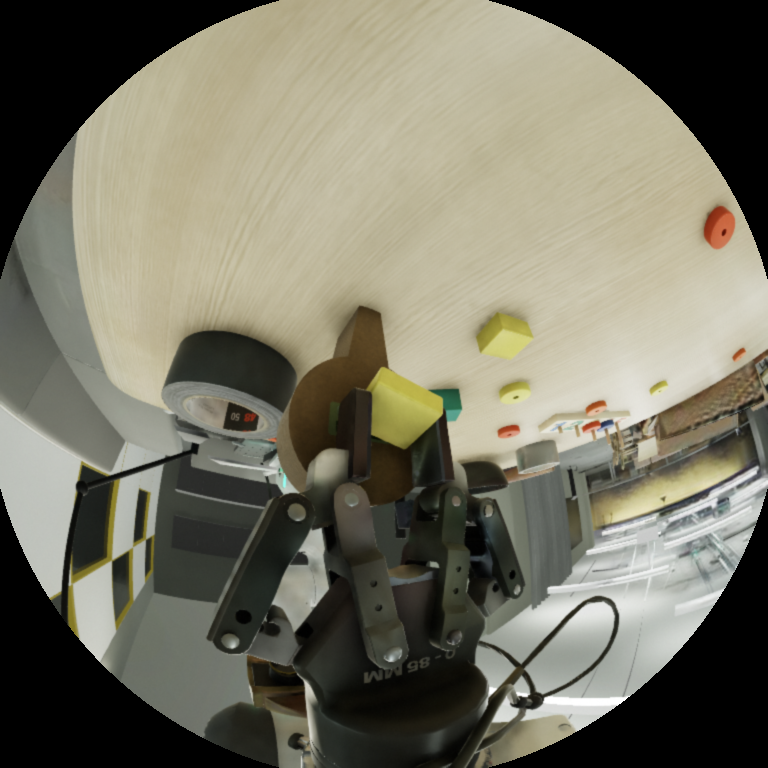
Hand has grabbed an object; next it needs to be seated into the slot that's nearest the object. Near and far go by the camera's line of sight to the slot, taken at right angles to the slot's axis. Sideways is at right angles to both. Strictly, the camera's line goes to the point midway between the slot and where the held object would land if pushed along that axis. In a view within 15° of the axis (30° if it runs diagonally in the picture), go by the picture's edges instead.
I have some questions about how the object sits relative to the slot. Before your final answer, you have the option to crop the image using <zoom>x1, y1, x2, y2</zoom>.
<zoom>320, 370, 470, 520</zoom>
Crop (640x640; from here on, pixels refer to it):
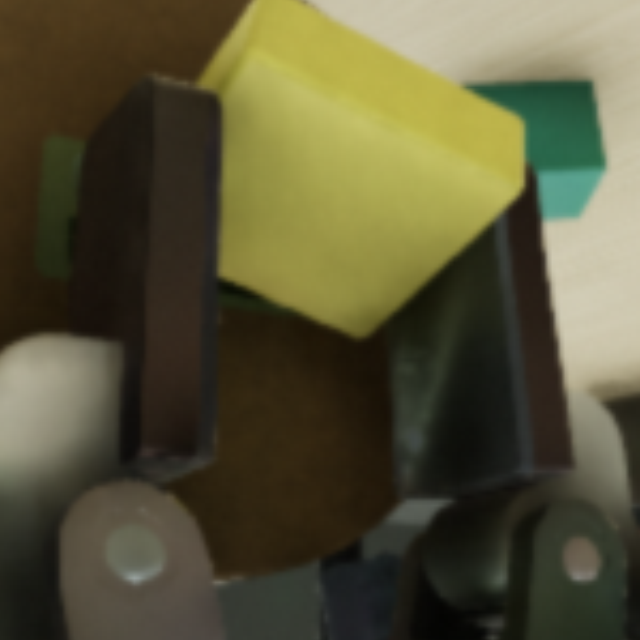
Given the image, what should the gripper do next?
Tilt the object's back end 11° toward the bottom of the picture and 8° nearer to the camera, pivoting on its leading end. Roll it 19° anticlockwise, as seen from its back end. Shift the object 4.9 mm toward the top of the picture. Then slide it straight in.
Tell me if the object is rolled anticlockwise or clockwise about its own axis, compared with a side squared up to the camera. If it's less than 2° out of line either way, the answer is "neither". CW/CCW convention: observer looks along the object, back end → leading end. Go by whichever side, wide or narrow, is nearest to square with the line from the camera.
anticlockwise
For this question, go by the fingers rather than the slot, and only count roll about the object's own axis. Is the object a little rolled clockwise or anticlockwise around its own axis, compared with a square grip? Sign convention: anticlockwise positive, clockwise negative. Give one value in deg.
-18
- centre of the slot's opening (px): [207, 234]
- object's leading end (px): [252, 255]
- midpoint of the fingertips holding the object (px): [310, 138]
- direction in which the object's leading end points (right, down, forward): [-0.46, 0.63, 0.63]
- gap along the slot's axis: 4.9 mm
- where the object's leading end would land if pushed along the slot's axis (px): [232, 267]
